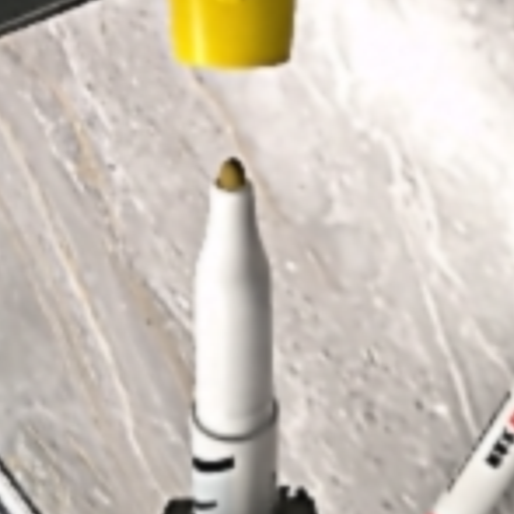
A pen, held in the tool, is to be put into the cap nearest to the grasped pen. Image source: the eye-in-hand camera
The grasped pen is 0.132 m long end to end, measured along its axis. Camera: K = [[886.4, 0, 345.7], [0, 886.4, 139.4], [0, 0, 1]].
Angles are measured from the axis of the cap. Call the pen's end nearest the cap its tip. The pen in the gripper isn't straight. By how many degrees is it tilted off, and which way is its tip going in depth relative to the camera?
12.2°, tip toward the camera
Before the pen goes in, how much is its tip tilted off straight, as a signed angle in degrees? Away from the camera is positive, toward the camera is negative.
-12.2°
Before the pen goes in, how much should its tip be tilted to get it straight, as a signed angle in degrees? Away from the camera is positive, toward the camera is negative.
+12.2°
